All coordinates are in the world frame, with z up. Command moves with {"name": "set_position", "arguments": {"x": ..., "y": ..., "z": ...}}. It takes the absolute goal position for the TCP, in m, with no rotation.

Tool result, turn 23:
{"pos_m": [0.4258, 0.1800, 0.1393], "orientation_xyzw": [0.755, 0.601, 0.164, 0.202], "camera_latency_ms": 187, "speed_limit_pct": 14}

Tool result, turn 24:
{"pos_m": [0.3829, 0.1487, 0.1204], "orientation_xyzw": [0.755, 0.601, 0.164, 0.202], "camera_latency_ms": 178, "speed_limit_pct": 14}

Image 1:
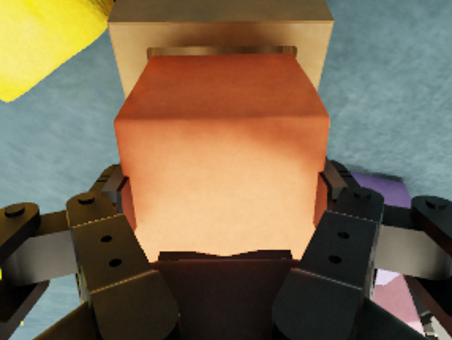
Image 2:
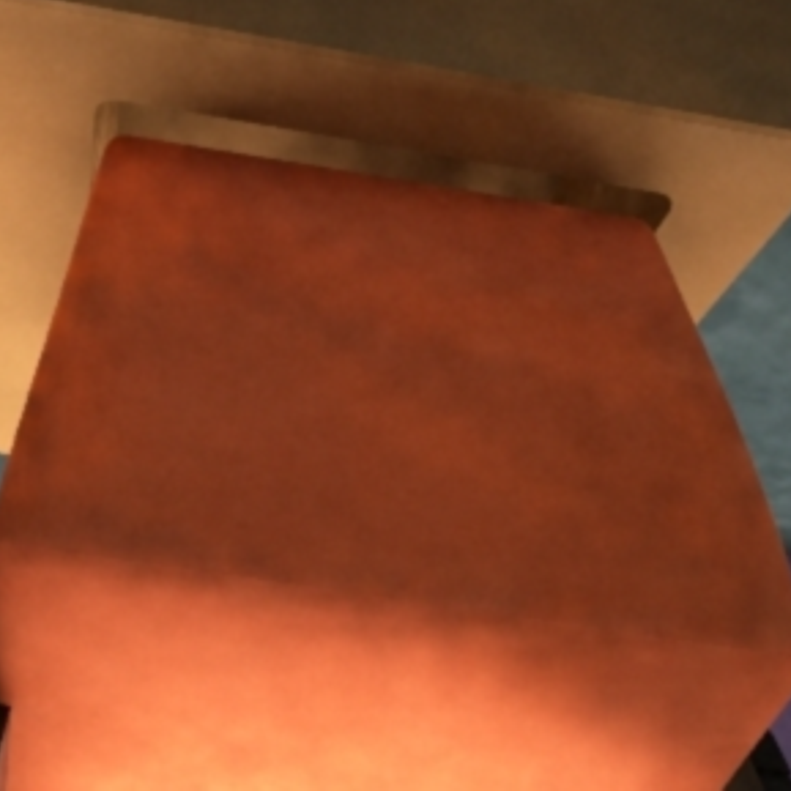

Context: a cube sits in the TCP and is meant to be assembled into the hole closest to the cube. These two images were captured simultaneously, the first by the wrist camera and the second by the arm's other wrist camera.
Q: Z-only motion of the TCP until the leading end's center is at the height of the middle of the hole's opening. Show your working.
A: Now at [0.3829, 0.1487, 0.1204]
Move by [0.0000, 0.0000, -0.0122]
x: 0.3829 + 0.0000 = 0.3829
y: 0.1487 + 0.0000 = 0.1487
z: 0.1204 - 0.0122 = 0.1082
Final answer: {"name": "set_position", "arguments": {"x": 0.3829, "y": 0.1487, "z": 0.1082}}
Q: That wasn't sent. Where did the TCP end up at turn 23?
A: [0.4258, 0.1800, 0.1393]
